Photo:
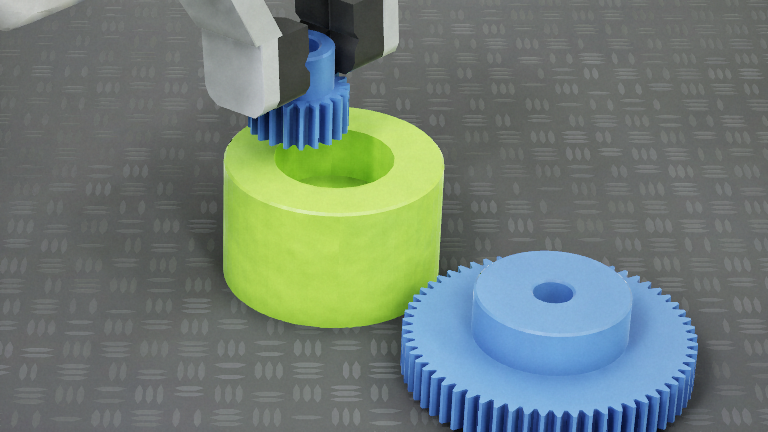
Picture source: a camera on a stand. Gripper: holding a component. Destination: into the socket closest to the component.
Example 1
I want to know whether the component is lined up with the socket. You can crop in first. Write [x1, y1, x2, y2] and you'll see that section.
[110, 30, 430, 350]
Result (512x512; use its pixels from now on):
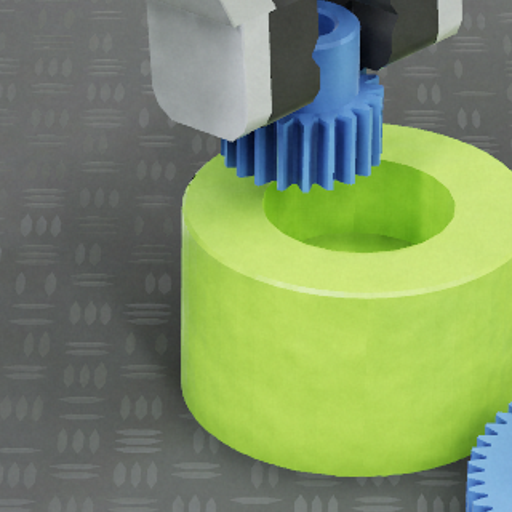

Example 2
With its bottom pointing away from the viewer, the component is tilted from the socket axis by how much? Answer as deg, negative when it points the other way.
0

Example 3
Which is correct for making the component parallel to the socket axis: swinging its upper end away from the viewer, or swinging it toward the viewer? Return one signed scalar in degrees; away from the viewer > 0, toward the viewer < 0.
0

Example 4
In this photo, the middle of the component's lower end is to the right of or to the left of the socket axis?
left

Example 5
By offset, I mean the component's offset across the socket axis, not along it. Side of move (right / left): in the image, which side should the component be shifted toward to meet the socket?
Right

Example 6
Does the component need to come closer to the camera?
Yes.
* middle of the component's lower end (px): (301, 153)
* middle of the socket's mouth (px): (358, 204)
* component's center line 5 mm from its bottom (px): (301, 121)
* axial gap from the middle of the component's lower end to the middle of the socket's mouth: 6 mm
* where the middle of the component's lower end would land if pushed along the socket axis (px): (300, 194)
